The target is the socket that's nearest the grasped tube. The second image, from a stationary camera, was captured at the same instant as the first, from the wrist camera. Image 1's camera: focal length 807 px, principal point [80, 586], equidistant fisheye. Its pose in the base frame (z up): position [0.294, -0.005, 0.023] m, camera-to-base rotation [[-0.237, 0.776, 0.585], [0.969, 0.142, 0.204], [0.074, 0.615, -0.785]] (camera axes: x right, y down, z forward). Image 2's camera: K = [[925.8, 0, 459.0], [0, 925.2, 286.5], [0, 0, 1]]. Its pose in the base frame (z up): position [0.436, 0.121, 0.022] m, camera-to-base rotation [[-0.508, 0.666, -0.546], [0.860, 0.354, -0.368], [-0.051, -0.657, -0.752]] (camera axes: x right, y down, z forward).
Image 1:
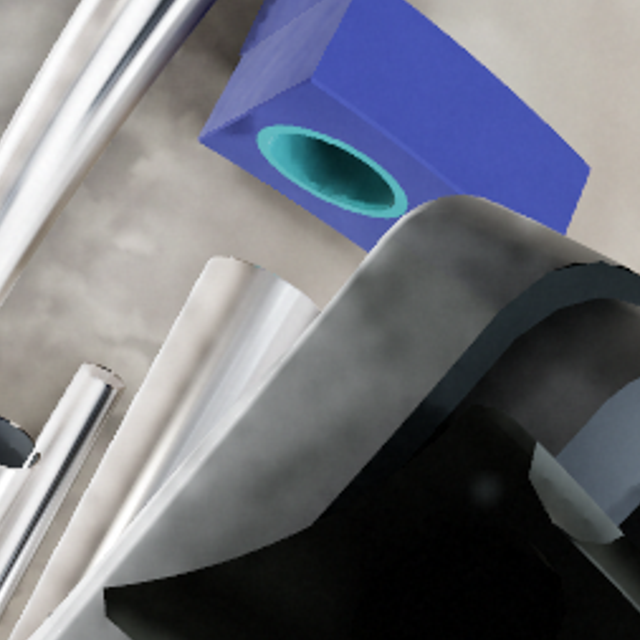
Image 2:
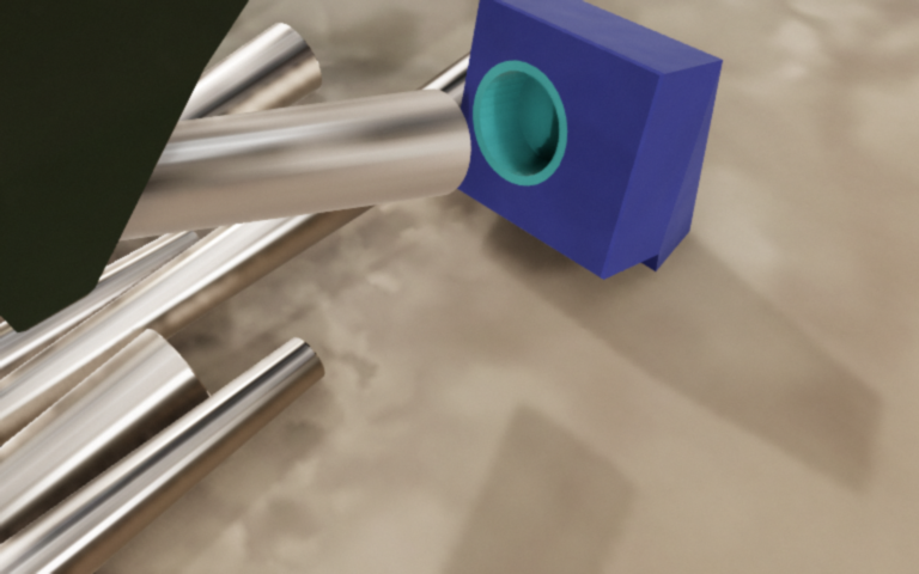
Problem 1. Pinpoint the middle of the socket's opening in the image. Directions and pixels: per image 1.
[331, 173]

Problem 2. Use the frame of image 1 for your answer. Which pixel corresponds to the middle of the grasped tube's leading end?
[267, 292]

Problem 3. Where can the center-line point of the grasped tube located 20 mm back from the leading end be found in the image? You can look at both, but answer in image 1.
[206, 400]

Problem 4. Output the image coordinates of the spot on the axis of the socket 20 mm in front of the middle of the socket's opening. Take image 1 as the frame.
[280, 275]

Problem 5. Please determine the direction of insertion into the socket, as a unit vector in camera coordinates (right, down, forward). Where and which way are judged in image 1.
[0.44, -0.87, -0.21]

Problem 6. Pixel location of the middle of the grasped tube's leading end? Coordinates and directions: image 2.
[436, 142]

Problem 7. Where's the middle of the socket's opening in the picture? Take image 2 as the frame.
[518, 124]

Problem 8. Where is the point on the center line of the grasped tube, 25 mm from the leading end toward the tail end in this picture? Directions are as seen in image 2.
[330, 156]

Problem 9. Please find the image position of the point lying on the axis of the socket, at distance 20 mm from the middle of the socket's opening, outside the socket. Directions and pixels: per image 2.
[451, 141]

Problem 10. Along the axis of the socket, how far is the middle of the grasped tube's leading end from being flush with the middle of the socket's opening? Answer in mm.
23.5 mm

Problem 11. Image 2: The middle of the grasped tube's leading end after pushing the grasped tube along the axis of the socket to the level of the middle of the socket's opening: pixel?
[515, 122]

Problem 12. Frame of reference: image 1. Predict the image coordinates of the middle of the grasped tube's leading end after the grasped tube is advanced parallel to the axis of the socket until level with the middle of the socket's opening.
[328, 170]

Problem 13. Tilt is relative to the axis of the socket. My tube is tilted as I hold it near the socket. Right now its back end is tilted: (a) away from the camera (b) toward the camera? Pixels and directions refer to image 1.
b

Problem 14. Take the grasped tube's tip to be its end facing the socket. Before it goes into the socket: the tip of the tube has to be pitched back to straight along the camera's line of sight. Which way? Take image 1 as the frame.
Toward the lens

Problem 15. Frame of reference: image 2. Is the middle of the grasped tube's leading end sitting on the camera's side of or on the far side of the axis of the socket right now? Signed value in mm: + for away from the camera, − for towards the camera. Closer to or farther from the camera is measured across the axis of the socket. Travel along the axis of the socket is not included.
+0.5
